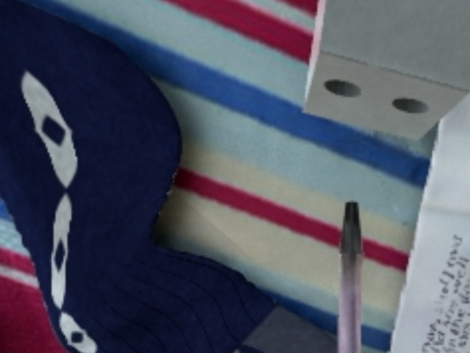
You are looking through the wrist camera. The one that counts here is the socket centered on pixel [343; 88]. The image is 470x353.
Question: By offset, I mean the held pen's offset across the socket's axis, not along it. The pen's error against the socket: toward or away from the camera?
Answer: Away
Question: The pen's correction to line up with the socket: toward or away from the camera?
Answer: Toward
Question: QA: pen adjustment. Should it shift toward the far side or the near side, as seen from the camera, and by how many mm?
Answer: Near side, 6.3 mm
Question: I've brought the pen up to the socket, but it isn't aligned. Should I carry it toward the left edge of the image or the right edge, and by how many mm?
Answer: The left edge, 7.8 mm
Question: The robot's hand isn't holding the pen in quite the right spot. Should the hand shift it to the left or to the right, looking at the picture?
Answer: It should shift it to the left.
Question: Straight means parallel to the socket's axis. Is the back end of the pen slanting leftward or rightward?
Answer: It slants rightward.
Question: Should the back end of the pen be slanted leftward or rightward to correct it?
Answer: It should be slanted leftward.
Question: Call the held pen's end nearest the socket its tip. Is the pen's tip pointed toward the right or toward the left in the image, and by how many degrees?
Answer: Toward the left, 9°
